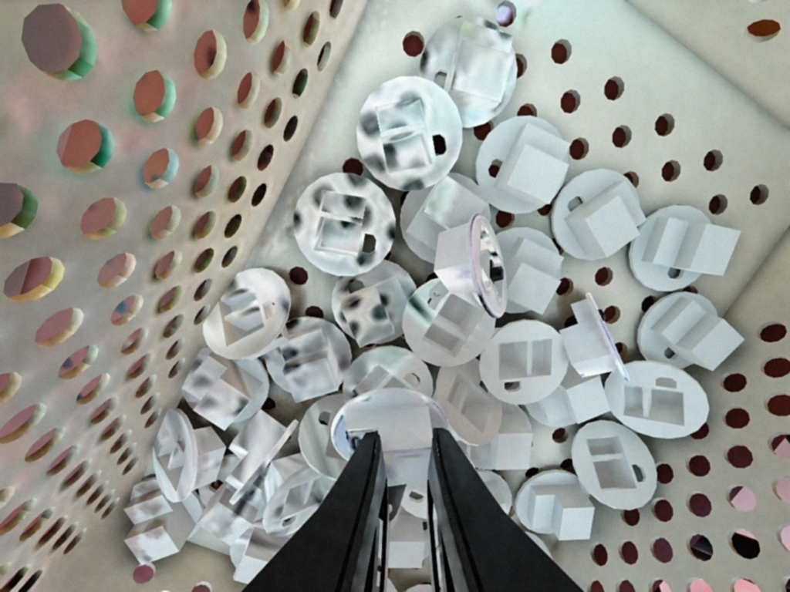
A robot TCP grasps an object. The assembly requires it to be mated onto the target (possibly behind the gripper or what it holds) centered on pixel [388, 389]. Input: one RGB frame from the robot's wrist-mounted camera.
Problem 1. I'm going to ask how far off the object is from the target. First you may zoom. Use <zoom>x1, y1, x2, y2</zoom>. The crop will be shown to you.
<zoom>230, 300, 510, 580</zoom>
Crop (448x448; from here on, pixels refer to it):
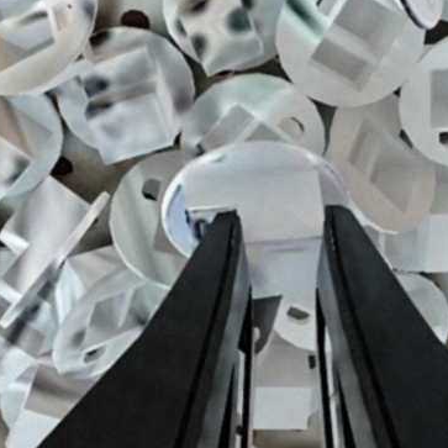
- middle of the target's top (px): (253, 144)
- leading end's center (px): (255, 203)
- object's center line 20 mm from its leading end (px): (262, 309)
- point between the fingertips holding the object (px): (279, 239)
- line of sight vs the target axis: 28°
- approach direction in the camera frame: [-0.06, -0.22, 0.97]
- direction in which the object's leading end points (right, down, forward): [-0.07, -0.48, 0.88]
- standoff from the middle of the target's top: 26 mm
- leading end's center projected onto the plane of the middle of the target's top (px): (250, 136)
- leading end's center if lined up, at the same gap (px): (259, 213)

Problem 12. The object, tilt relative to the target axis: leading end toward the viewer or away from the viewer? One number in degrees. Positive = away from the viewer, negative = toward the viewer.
-15

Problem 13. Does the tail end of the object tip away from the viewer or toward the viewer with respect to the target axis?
away

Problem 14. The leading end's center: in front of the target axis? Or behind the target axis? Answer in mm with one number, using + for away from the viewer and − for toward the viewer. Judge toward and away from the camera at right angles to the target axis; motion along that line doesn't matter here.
-2

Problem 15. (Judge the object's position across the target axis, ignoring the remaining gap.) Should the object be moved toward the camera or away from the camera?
away from the camera

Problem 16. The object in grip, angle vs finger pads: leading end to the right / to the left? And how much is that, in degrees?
left, 4°

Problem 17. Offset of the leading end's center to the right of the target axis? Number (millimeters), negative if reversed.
-1
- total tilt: 15°
